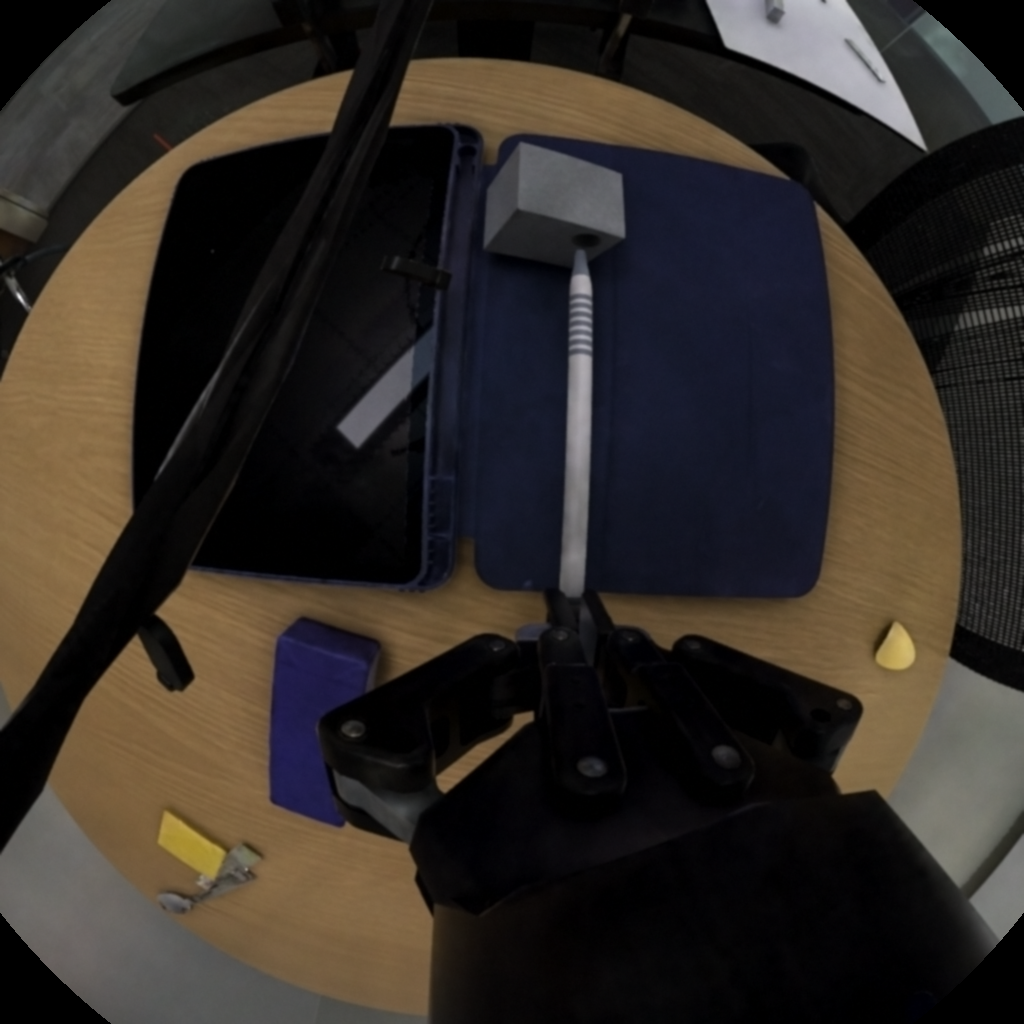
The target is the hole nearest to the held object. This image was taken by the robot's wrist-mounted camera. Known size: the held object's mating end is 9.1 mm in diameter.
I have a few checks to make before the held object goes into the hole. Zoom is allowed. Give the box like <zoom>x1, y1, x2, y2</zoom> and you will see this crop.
<zoom>520, 200, 630, 310</zoom>
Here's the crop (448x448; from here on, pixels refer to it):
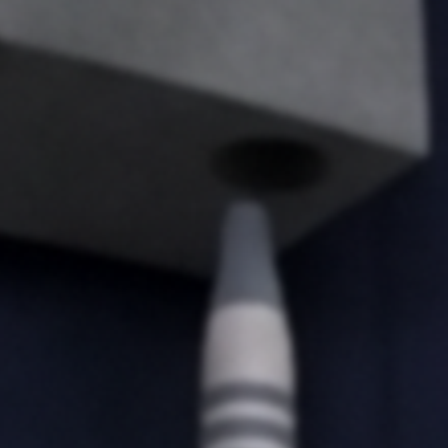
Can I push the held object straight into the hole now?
No. Swing the held object's back end 8° away from the camera, pivoting on its leading end. Move the held object 3 mm right and 5 mm away from the camera. Then push it straight in.
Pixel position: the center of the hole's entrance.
(270, 165)
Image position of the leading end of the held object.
(246, 207)
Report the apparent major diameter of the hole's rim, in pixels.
128 px
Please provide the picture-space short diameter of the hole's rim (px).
56 px
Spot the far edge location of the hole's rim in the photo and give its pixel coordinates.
(270, 193)
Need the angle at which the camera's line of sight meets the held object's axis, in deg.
55°
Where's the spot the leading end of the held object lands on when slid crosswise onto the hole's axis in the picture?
(271, 226)
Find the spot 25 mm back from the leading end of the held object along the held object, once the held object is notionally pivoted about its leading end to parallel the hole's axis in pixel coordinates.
(246, 423)
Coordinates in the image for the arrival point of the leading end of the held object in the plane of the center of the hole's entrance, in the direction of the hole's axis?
(245, 145)
